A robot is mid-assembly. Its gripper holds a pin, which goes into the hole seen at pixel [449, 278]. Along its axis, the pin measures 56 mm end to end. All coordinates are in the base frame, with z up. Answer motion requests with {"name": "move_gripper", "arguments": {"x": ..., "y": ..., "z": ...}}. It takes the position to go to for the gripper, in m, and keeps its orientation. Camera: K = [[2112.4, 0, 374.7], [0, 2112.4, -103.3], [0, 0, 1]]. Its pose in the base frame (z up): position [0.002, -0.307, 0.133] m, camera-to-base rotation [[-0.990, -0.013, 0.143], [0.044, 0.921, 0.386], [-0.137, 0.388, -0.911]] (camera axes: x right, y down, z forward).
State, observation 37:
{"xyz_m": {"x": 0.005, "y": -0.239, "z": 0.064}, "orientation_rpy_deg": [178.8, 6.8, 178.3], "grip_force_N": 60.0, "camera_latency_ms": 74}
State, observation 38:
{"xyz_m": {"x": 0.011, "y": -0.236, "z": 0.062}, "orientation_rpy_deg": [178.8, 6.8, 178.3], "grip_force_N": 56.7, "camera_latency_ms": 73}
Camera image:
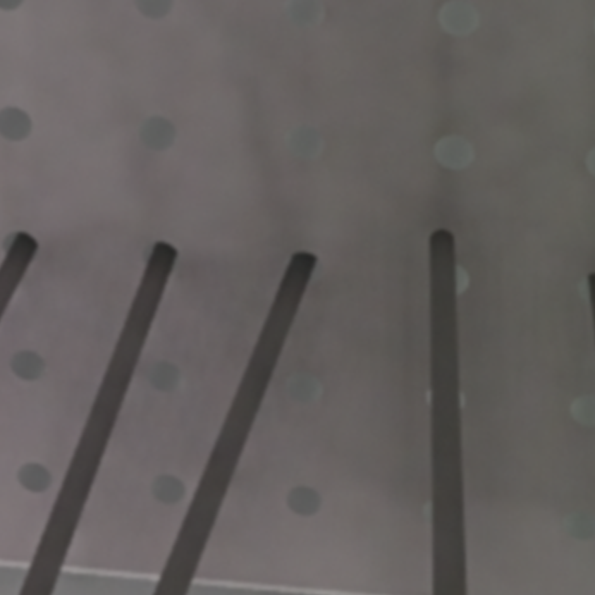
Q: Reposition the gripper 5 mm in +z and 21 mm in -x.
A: {"name": "move_gripper", "arguments": {"x": -0.010, "y": -0.236, "z": 0.067}}
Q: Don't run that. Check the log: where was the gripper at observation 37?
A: {"x": 0.005, "y": -0.239, "z": 0.064}
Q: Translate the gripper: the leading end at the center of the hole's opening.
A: {"name": "move_gripper", "arguments": {"x": 0.011, "y": -0.232, "z": 0.061}}
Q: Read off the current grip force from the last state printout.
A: 56.7 N
